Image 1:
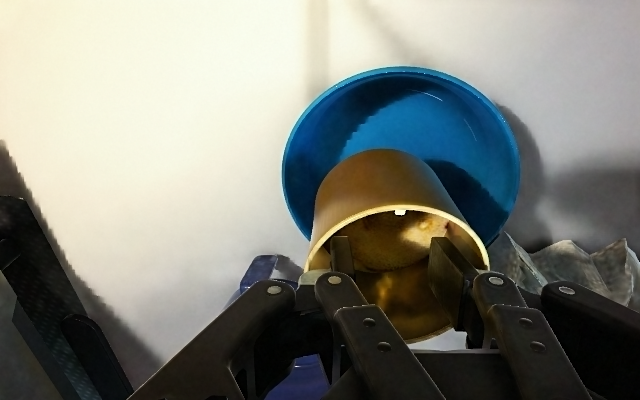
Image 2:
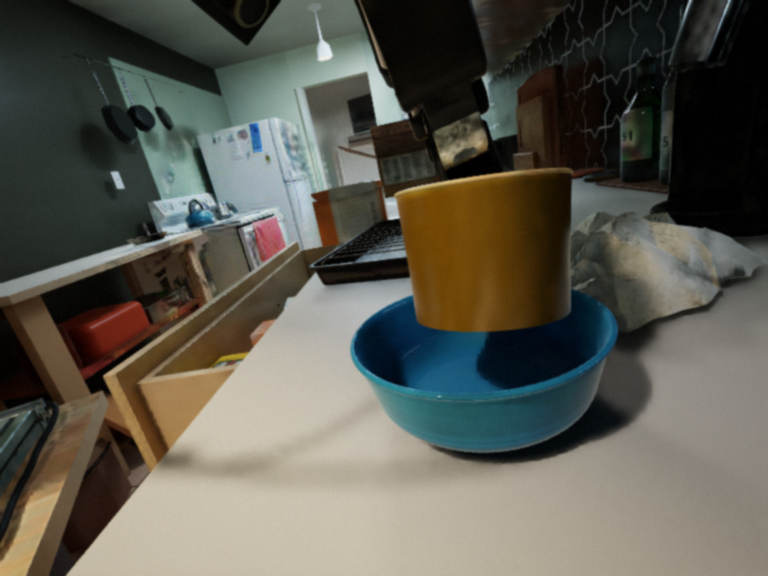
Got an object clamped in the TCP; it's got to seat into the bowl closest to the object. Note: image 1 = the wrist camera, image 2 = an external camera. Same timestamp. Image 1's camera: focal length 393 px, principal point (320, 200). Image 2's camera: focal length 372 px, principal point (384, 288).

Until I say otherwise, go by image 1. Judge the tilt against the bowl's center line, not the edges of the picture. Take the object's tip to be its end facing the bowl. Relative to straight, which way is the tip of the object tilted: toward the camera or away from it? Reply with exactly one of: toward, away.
toward
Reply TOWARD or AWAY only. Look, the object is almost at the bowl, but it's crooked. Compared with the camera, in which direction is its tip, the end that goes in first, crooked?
TOWARD
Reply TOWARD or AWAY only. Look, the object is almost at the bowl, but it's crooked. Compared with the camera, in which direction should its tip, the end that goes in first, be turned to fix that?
AWAY
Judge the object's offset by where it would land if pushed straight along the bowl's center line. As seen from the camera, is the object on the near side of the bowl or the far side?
far
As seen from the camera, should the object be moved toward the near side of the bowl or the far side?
near
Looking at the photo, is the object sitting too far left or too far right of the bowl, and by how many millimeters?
Too far left, 7 mm
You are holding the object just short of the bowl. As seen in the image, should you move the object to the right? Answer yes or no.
Yes
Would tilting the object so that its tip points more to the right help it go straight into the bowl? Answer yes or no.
yes
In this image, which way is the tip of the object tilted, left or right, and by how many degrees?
Left, 9 degrees
